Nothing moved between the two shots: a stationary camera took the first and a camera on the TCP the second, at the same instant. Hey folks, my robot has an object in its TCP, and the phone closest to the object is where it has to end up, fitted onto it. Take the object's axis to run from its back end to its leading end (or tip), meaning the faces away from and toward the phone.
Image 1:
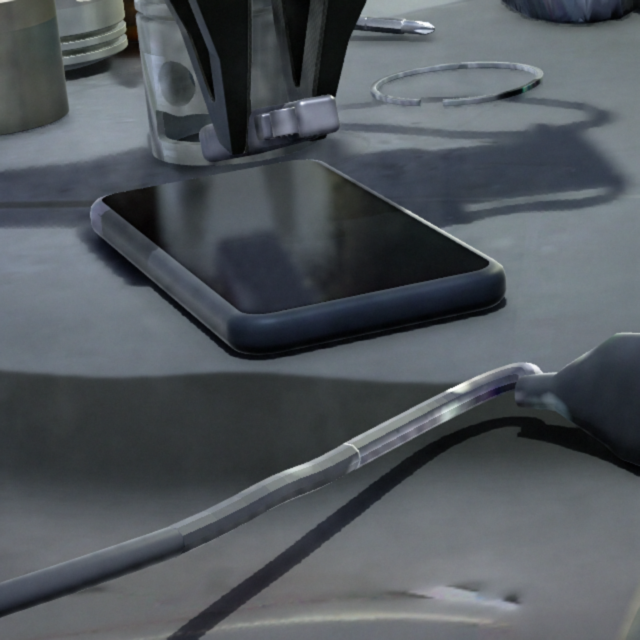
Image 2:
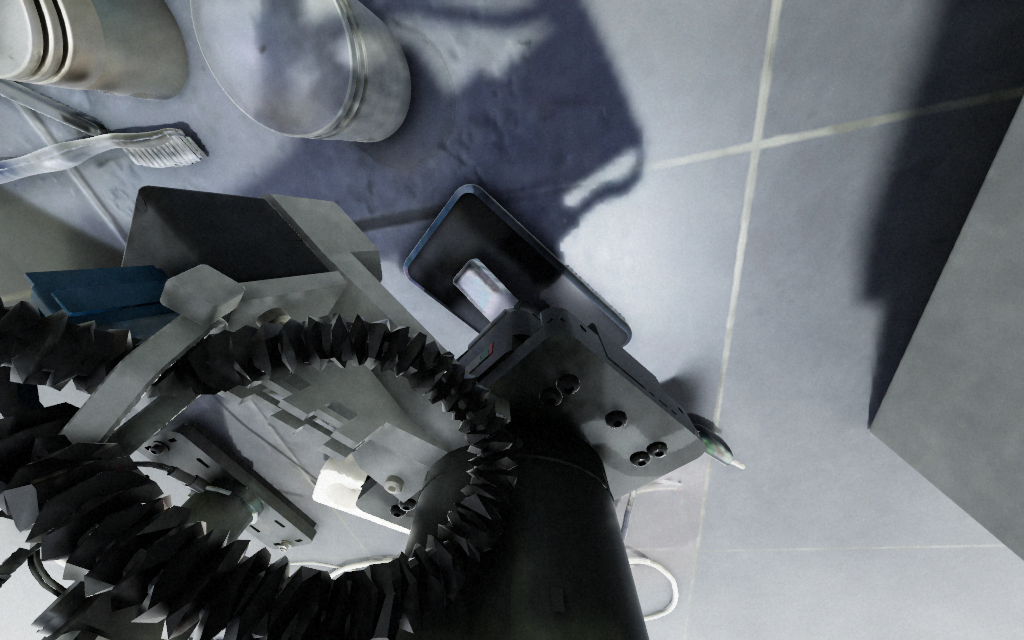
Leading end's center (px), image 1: (269, 148)
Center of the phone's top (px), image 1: (281, 228)
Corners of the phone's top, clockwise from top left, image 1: (84, 196), (314, 153), (513, 266), (240, 322)
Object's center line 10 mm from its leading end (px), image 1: (263, 113)
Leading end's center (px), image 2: (512, 314)
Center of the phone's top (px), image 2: (520, 306)
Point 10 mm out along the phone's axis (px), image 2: (519, 312)
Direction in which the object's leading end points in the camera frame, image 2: [0.27, -0.29, 0.92]
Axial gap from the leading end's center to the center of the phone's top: 21.8 mm
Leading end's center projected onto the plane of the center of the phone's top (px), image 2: (514, 299)
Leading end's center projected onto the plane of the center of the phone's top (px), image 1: (277, 223)
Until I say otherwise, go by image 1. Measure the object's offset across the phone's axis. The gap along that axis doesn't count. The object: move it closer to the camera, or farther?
Closer
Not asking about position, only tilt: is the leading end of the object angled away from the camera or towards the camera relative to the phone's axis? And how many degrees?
Towards, 15°
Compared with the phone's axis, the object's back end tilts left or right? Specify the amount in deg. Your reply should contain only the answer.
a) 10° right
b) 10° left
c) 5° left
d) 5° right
c
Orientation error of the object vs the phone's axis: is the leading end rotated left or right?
Right
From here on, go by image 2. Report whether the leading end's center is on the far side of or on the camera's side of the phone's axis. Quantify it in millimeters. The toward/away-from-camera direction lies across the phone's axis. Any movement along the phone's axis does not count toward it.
Camera's side, 4.4 mm
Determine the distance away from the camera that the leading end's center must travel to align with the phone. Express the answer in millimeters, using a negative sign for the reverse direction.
4.4
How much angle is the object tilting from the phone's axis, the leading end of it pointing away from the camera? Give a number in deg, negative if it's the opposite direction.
9
